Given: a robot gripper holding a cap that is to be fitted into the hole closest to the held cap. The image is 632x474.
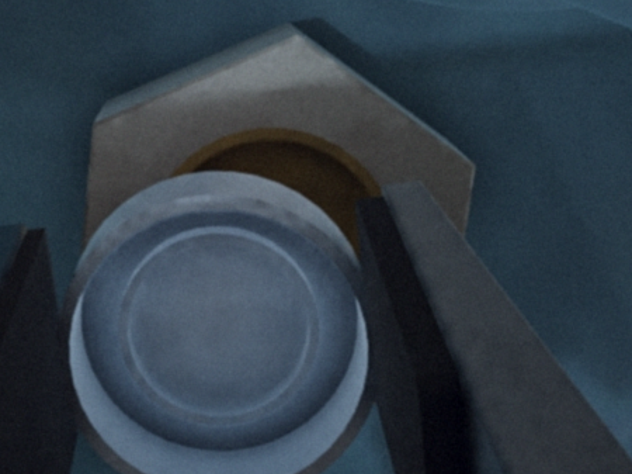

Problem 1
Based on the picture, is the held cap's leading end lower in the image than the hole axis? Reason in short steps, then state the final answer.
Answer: Leading end at x=218, y=315, hole at x=270, y=252
Gap along the axis ≈ 54.1 mm
Pushed straight in, it lands at x=216, y=205
Its miss has a component of 46.4 px toward the top of the picture
Scale that way ≈ 6.13 px/mm
Offset = 46.4 / 6.13 = 7.6 mm
=> no
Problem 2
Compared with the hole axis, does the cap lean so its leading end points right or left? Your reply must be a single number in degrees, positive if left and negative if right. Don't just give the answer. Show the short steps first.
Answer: Leading end at x=218, y=315
10 mm back along its center line: x=217, y=346
If it were straight, that would be at x=219, y=345
The difference has a component of 1.4 px left
At about 9.44 px/mm, that's 1.4 / 9.44 = 0.1 mm
Its tail end leans asin(0.1 / 10) = 1° that way, so its leading end points right
=> -1
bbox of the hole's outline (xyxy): [155, 139, 386, 362]
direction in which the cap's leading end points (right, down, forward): [0.06, -0.17, 0.98]
